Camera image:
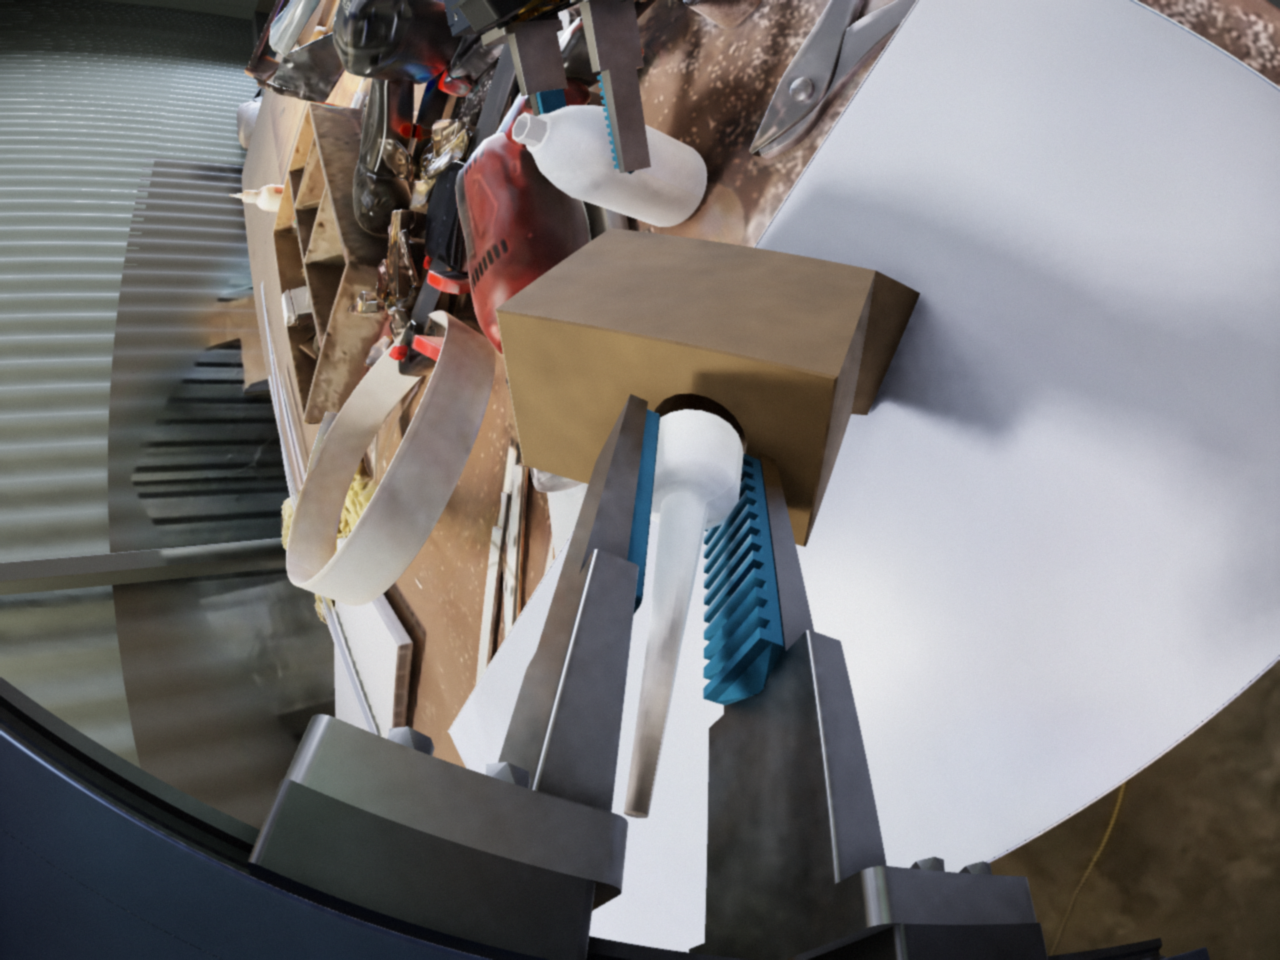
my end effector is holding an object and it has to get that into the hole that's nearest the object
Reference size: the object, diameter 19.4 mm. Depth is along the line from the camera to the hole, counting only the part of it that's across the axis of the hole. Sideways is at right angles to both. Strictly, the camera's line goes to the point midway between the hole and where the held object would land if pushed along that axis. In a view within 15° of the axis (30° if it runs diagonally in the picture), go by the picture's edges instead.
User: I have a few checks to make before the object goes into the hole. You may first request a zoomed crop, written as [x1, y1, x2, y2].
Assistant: [340, 270, 920, 850]
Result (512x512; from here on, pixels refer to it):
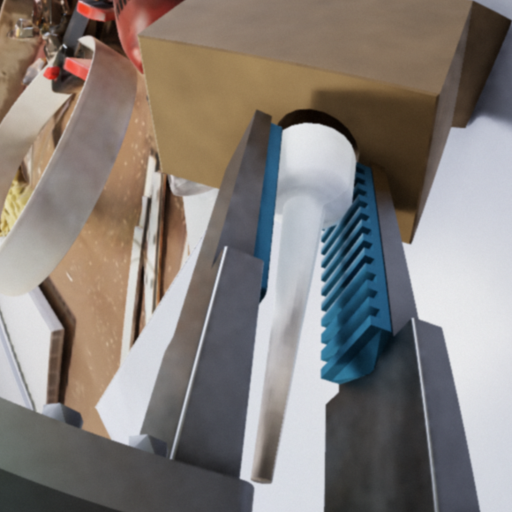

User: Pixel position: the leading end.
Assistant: (311, 157)

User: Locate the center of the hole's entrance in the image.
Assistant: (315, 147)

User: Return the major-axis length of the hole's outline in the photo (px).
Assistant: 89

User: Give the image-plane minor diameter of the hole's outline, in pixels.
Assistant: 66

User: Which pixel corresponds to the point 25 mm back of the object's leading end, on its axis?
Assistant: (299, 244)

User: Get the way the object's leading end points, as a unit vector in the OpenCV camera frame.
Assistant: [0.15, -0.70, 0.70]

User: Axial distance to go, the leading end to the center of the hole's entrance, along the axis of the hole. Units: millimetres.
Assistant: 7 mm

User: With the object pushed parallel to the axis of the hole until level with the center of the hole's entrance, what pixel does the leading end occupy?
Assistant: (323, 138)

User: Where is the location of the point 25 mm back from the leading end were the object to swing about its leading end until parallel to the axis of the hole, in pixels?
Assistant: (263, 233)

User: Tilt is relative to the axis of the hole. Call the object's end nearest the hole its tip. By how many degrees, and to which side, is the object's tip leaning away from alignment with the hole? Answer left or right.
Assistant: 16 degrees, left

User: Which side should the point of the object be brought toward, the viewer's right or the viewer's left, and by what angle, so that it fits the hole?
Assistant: The viewer's right, 16°

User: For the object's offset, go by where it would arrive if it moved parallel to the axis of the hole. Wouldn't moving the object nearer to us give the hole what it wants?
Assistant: No

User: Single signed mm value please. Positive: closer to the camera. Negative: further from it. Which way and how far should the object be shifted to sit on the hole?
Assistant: -4
